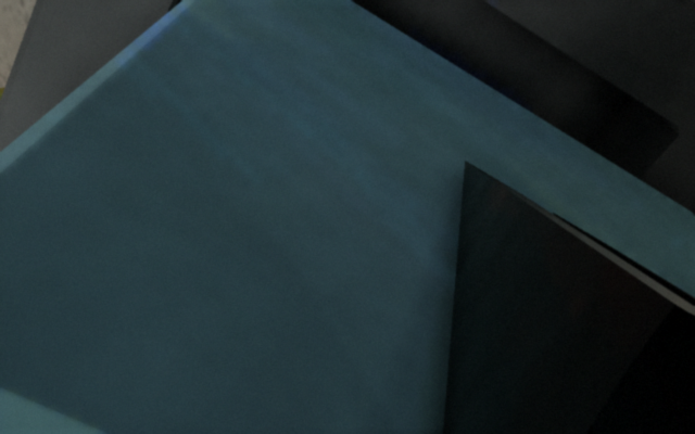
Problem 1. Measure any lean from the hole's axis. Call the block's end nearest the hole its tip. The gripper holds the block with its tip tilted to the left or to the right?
The tip is tilted to the right.
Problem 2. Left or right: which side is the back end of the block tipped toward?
Left
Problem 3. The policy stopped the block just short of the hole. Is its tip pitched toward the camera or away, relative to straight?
Its tip is pitched away from the camera.
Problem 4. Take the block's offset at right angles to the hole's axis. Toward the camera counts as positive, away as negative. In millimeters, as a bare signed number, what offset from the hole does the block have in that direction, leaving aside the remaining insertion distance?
-4.3
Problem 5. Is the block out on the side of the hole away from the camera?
Yes
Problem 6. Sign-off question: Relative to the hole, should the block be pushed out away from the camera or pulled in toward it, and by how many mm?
In toward the camera, 4.3 mm
